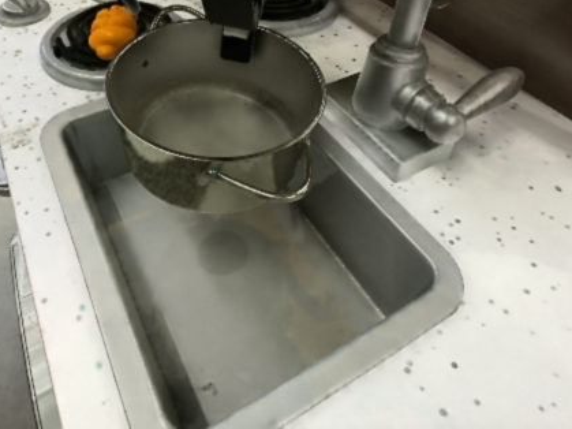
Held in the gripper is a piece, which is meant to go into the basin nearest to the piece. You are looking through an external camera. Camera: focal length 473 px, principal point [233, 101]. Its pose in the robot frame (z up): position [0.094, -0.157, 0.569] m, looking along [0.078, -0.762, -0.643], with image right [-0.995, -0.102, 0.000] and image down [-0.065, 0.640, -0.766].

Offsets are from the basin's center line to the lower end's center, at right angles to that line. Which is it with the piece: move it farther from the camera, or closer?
Move it closer to the camera, 31 mm.
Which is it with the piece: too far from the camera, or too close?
Too far from the camera, 31 mm.
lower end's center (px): [213, 147]
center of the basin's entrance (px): [222, 189]
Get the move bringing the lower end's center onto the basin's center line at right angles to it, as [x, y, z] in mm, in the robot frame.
[-9.5, 30.4, 0.0]
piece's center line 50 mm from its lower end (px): [216, 92]
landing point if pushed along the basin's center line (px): [213, 154]
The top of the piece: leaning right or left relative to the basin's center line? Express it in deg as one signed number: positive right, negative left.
4
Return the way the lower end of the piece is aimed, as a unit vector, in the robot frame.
[0.07, -0.03, -1.00]
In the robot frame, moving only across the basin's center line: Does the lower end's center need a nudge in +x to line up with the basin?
no
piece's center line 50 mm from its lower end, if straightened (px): [211, 89]
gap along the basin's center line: 7 mm
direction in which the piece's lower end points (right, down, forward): [-0.07, 0.74, 0.67]
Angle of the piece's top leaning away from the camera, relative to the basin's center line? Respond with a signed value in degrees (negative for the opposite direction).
-3
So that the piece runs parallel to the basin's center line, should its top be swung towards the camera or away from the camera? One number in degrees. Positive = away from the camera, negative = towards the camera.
3
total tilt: 5°
